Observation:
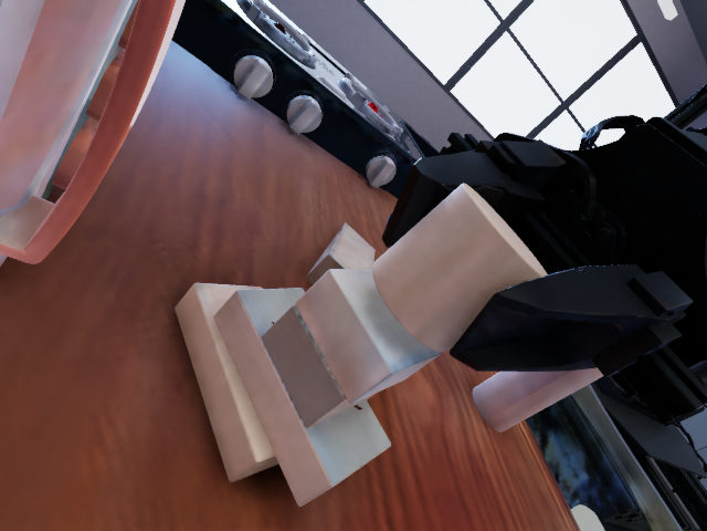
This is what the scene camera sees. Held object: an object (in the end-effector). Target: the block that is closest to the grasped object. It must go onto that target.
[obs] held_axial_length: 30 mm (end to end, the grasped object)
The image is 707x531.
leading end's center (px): (412, 303)
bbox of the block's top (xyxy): [328, 267, 443, 373]
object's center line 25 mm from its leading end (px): (489, 242)
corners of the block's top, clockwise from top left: (328, 267), (386, 269), (443, 353), (393, 373)
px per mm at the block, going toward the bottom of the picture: 3.7
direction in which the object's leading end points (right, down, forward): [-0.68, 0.62, 0.39]
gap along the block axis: 7 mm
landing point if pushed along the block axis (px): (392, 319)

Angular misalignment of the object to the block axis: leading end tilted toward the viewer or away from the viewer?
toward

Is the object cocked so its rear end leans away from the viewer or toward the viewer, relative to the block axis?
away
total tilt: 2°
